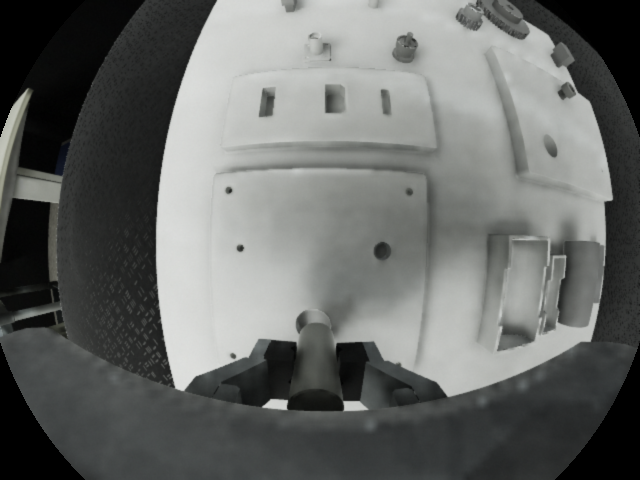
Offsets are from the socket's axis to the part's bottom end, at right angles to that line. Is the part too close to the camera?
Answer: No.
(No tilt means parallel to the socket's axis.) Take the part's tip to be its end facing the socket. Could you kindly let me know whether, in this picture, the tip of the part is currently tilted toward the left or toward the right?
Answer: The tip is tilted toward the left.
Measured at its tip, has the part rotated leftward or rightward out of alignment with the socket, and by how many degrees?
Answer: Leftward, 5°
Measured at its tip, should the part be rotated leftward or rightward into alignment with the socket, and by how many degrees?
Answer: Rightward, 5°
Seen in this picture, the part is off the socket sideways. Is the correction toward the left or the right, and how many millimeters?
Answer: Toward the left, 2.7 mm
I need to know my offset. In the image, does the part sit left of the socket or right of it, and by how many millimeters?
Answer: Right of it, 2.7 mm
